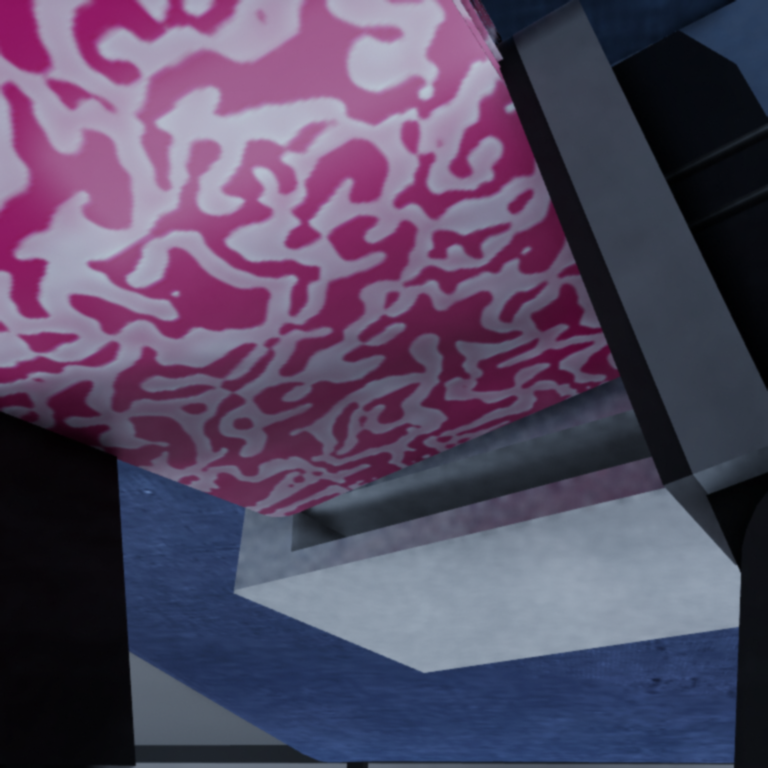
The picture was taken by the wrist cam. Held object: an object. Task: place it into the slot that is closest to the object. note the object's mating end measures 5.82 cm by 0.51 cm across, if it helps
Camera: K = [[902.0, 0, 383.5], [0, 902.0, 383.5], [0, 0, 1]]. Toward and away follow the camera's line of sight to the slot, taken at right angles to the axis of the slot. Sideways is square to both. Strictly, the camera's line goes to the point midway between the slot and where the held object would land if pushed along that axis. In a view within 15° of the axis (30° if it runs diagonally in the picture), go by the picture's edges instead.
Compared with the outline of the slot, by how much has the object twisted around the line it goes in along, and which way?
Anticlockwise, 10°.
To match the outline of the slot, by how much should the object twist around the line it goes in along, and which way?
Clockwise, 10°.
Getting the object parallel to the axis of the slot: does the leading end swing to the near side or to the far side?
near side
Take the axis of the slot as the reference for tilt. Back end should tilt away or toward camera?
away
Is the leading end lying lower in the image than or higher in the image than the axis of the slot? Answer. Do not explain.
higher
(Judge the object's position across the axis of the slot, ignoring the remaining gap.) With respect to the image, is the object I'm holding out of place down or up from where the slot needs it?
up
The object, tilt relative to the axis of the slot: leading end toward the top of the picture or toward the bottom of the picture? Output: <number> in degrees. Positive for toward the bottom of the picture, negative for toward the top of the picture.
-1
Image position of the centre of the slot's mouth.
(460, 483)
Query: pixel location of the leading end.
(457, 430)
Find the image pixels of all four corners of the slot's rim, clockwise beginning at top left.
(294, 508), (677, 396), (685, 450), (289, 552)
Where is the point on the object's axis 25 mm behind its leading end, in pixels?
(360, 359)
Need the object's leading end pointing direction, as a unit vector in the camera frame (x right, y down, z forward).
[0.48, 0.35, 0.80]
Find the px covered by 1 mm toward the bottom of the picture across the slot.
7.6
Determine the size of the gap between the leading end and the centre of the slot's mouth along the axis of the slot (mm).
5
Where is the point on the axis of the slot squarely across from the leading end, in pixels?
(440, 470)
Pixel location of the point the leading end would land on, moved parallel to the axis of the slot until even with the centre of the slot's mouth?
(476, 445)
